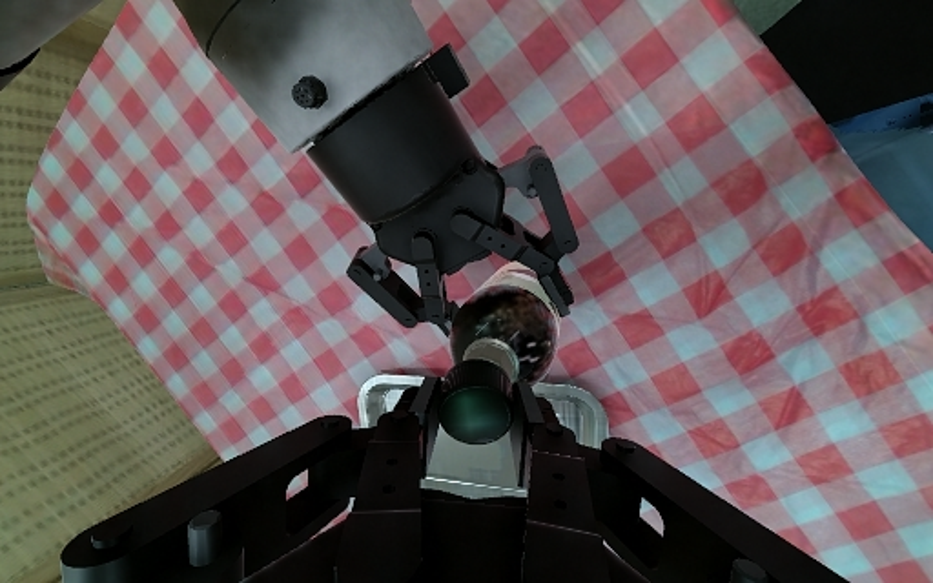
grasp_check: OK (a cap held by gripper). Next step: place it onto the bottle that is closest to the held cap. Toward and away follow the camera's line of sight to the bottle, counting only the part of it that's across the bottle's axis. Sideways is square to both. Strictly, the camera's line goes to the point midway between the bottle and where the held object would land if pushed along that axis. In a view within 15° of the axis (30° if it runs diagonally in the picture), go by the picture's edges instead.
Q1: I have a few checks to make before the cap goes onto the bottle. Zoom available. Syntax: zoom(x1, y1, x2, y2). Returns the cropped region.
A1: zoom(360, 290, 550, 480)
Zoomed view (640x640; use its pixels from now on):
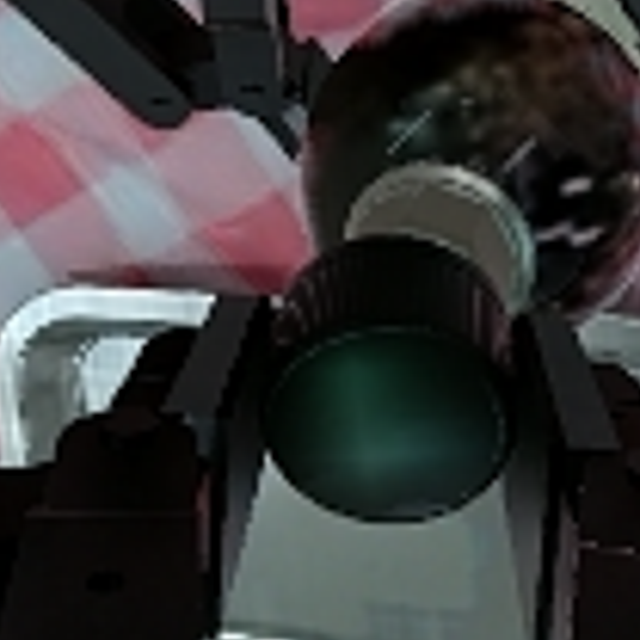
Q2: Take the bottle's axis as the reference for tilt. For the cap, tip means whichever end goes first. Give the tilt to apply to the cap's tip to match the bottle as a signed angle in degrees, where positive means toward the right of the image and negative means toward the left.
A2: +14°
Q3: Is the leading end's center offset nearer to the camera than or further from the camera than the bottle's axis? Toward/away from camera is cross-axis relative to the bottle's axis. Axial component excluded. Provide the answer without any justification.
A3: Nearer
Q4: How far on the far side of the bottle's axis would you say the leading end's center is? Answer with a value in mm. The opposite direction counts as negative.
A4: -3
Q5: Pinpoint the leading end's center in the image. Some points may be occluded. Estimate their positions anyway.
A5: (392, 335)
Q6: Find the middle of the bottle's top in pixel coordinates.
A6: (415, 301)
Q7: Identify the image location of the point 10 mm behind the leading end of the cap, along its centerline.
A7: (389, 388)
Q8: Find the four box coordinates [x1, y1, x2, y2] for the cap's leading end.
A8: [274, 232, 512, 431]
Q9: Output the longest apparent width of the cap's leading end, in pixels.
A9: 239
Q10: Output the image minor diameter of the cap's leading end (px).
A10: 197
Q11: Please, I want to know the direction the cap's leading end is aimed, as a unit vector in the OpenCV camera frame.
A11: [0.06, -0.37, 0.93]
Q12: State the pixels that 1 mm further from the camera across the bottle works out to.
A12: 6.5
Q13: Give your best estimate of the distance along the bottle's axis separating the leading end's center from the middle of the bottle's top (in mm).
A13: 17
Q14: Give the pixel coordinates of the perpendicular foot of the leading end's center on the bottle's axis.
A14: (387, 360)
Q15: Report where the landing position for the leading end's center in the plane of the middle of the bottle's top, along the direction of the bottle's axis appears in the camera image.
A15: (420, 278)
